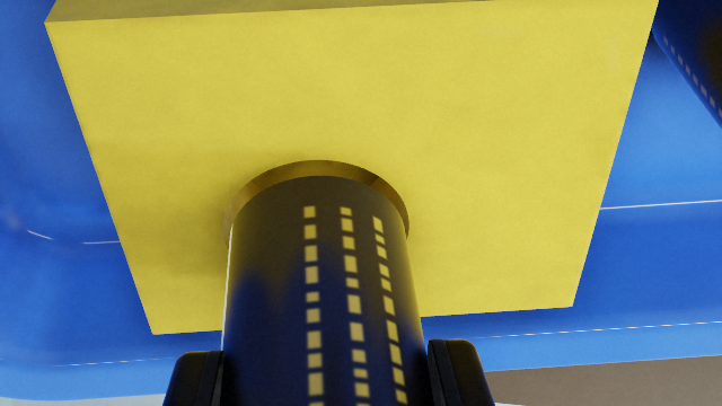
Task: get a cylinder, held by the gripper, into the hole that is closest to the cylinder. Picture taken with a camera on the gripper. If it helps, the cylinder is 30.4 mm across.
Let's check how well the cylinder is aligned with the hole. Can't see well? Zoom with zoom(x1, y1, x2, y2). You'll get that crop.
zoom(90, 16, 480, 406)
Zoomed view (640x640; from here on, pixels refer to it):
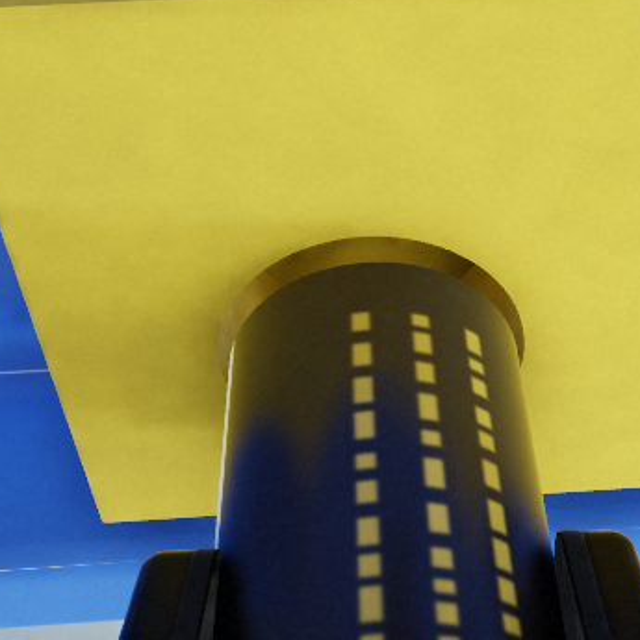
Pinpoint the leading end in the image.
x=374, y=364
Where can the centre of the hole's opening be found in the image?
x=373, y=355
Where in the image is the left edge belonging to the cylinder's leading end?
x=230, y=370
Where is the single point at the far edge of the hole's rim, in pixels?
x=376, y=455
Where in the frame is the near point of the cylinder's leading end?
x=370, y=255
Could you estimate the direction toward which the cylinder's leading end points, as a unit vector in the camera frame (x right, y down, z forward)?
[-0.08, -0.67, 0.73]
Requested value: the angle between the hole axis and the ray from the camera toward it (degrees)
44.3°
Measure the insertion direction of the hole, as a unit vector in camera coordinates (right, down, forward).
[-0.07, -0.67, 0.74]
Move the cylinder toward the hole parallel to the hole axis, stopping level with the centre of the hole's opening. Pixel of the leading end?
x=373, y=334
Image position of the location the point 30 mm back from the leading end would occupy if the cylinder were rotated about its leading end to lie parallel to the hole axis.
x=383, y=605
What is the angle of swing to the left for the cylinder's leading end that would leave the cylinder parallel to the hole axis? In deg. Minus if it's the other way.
-0.5
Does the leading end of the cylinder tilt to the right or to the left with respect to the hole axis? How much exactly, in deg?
left, 0.5°
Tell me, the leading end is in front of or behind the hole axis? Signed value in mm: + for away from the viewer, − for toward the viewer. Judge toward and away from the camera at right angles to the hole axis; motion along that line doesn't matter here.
-3
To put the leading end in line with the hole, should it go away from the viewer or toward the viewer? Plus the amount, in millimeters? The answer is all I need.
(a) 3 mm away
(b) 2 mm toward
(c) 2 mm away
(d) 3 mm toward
a
